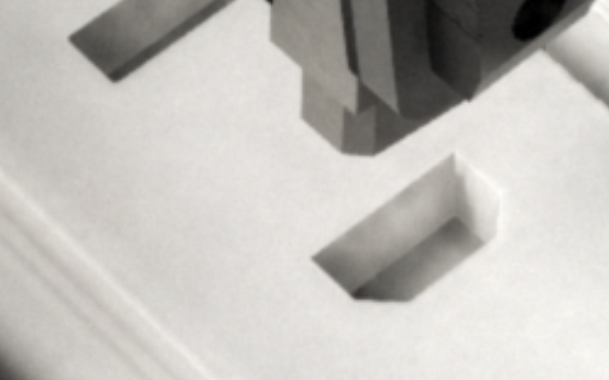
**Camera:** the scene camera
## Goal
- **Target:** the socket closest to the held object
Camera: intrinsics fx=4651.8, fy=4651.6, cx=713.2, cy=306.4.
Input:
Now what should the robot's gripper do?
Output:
Swing the held object's top 3.3° left and 7.4° towards the camera, pivoting on its lower end. Move the held object 1.6 mm right and 0.8 mm away from the camera. Then slide it straight in.
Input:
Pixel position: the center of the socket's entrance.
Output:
(417, 234)
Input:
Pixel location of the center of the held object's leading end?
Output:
(396, 100)
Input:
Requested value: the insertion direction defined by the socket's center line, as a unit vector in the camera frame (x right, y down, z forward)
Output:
[-0.04, 0.55, 0.84]
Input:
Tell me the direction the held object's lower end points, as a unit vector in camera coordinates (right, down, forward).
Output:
[-0.09, 0.65, 0.76]
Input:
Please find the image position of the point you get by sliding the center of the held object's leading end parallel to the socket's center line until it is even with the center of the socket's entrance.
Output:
(401, 242)
